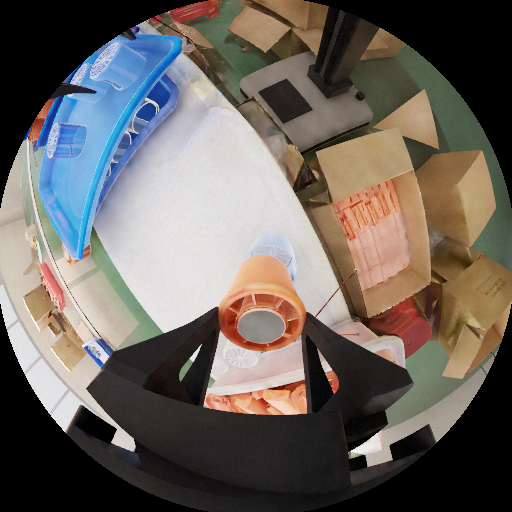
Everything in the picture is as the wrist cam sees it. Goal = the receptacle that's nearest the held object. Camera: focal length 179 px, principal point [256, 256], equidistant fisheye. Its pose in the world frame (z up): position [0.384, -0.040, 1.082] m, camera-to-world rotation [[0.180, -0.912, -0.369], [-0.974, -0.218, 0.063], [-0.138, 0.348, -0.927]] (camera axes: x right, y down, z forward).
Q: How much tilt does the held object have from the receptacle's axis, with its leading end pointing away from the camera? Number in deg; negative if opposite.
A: -1

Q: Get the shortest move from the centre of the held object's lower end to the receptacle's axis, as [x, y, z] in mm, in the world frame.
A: [0.4, -4.0, 0.0]

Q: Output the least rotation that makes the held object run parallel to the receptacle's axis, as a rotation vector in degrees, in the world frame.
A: [-6, 1, 0]

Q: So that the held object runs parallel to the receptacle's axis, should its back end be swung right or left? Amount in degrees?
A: Left, 6°

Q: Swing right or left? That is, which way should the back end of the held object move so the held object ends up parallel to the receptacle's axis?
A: Left

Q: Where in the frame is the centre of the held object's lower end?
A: [262, 280]

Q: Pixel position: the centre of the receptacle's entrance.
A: [268, 271]

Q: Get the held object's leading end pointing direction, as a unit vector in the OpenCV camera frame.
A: [0.04, -0.38, 0.93]

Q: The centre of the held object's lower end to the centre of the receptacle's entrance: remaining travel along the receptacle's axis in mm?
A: 20 mm

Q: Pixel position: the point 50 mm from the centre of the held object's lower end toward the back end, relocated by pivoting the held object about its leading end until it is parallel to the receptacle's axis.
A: [254, 316]

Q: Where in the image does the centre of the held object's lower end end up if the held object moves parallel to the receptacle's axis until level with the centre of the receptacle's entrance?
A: [264, 271]
